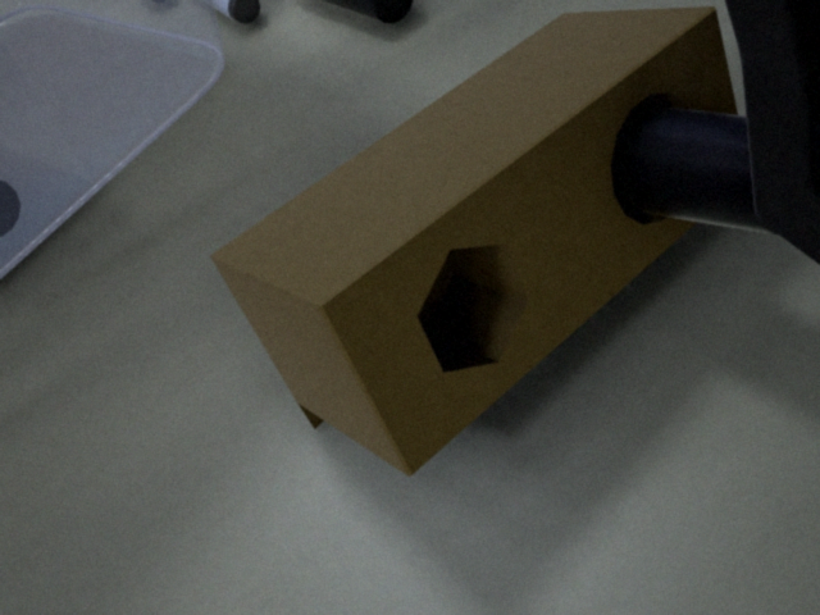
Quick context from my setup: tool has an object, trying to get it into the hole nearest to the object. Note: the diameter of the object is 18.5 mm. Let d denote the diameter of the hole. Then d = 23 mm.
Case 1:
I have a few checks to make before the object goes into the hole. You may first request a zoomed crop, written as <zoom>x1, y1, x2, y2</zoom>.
<zoom>570, 70, 800, 300</zoom>
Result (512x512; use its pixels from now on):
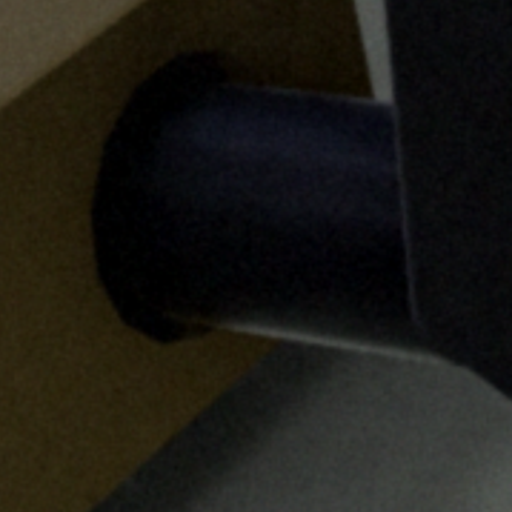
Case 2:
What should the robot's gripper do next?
It's lined up and straight, so push it straight in.
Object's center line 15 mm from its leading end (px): (357, 224)
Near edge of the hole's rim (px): (93, 186)
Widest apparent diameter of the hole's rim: 294 px
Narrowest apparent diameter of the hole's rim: 187 px
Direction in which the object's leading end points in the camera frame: [-0.57, -0.24, 0.79]
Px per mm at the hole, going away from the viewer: 8.3
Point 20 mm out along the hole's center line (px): (417, 226)
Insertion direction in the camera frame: [-0.57, -0.23, 0.79]
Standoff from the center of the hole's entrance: 0.3 mm
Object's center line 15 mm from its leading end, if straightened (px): (358, 222)
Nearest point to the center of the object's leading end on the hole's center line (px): (196, 199)
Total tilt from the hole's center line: 1 degree
